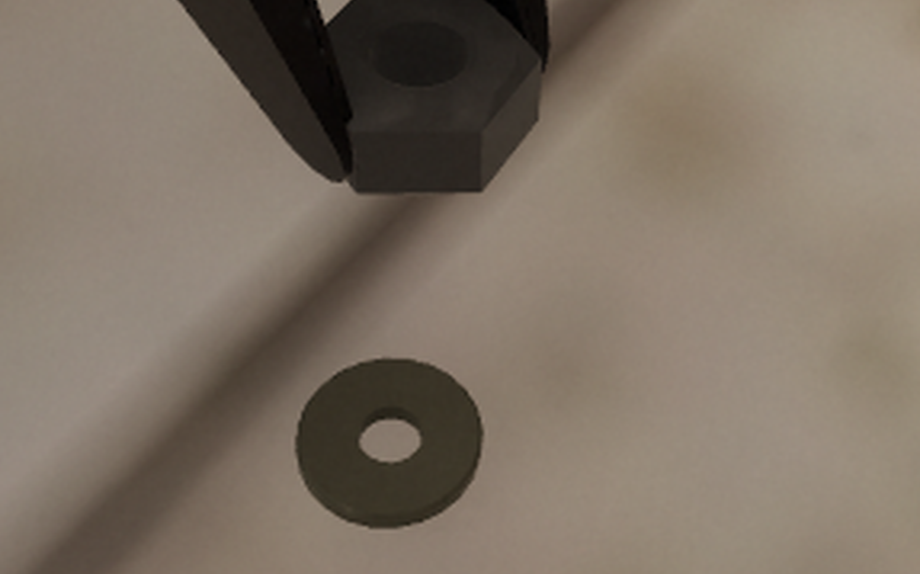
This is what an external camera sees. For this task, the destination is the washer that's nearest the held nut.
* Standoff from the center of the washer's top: 34 mm
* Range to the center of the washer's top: 14.8 cm
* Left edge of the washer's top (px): [295, 434]
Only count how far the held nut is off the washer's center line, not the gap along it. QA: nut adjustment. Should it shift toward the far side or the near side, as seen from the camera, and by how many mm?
Near side, 7 mm
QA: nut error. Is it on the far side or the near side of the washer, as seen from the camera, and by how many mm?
Far side, 7 mm
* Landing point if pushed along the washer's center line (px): [412, 365]
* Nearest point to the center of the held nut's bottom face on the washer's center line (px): [395, 202]
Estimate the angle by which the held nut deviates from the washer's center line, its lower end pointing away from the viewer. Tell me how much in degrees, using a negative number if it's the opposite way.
-5.6
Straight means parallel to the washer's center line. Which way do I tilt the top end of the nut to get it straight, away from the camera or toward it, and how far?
Toward the camera, 5.6 degrees
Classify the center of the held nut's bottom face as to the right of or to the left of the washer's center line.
Right
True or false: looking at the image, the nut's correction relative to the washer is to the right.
False
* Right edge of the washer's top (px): [483, 433]
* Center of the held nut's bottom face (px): [421, 128]
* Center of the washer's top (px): [390, 433]
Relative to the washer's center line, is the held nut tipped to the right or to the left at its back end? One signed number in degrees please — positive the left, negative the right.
2.6
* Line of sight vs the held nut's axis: 45.1°
